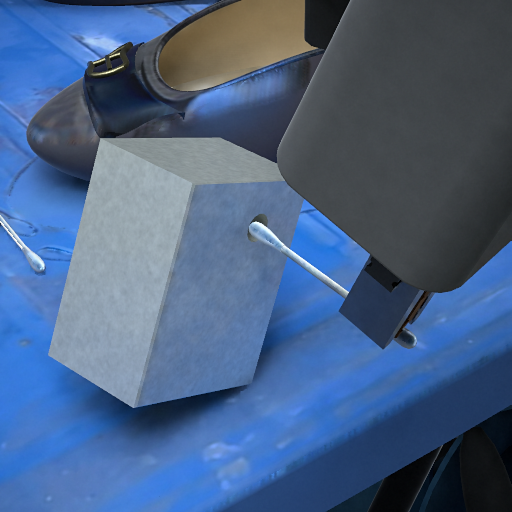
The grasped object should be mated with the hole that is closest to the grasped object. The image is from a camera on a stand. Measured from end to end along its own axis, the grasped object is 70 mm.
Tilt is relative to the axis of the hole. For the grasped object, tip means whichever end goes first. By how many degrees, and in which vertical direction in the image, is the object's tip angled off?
7° up
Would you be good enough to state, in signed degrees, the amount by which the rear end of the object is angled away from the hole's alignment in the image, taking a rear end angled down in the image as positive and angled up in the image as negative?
+7°
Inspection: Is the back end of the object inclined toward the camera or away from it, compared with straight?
The back end is inclined 8° toward the camera.
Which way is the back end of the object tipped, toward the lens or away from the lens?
Toward the lens
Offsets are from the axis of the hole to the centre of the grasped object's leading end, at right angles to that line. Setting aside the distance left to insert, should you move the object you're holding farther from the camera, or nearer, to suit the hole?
Farther
